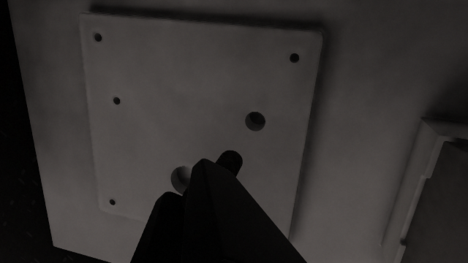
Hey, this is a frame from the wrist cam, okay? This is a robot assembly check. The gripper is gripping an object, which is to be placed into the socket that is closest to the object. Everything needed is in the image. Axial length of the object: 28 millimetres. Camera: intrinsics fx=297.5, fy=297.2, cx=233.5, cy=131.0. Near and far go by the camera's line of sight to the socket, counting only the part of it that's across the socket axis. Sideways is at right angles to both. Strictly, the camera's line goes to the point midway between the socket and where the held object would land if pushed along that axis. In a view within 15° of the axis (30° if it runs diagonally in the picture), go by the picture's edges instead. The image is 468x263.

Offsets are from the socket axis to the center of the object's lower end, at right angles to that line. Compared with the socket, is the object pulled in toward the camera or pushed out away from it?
Pushed out

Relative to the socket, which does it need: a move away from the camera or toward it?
toward
